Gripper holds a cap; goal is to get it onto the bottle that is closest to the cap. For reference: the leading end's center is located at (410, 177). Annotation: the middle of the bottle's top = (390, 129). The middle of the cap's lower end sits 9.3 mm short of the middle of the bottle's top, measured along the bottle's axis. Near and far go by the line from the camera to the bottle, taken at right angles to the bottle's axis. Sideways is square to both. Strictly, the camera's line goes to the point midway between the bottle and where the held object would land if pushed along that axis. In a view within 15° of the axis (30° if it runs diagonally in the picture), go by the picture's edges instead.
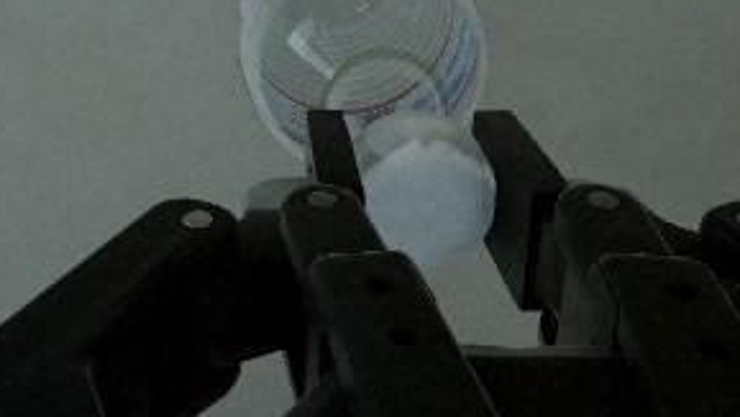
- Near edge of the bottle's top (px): (371, 80)
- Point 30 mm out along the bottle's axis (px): (416, 199)
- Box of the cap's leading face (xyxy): [336, 109, 484, 242]
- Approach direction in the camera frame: [0.03, -0.32, 0.95]
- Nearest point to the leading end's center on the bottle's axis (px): (397, 148)
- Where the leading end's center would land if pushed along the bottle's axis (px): (402, 157)
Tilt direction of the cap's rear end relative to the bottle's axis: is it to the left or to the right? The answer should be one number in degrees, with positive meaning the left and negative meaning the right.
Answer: -1
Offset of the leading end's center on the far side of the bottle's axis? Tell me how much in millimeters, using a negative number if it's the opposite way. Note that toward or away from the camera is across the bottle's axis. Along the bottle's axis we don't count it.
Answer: +6.7
